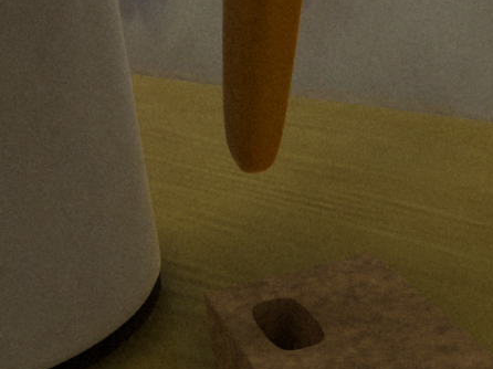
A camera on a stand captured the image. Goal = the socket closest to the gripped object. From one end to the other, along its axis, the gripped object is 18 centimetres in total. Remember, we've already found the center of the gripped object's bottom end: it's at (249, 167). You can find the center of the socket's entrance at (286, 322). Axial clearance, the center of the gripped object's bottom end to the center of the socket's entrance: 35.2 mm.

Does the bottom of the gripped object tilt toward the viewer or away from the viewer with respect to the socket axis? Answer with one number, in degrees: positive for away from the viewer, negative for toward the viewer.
+3.1

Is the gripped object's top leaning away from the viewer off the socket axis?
no

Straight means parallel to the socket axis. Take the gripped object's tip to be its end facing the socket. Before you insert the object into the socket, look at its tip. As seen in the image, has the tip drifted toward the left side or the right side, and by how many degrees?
The left side, 9.7 degrees

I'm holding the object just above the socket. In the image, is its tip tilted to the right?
No

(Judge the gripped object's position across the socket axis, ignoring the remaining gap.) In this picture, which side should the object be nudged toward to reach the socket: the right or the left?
It should be nudged toward the right.

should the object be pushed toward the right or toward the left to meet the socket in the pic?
toward the right

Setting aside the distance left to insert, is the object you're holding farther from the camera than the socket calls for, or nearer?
Farther

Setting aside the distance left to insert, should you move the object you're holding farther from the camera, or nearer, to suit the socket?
Nearer

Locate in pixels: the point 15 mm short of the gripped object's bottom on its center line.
(254, 94)

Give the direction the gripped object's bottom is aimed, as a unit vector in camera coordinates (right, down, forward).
[-0.05, 0.88, 0.47]

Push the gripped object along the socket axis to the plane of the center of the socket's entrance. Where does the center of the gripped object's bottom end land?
(266, 321)
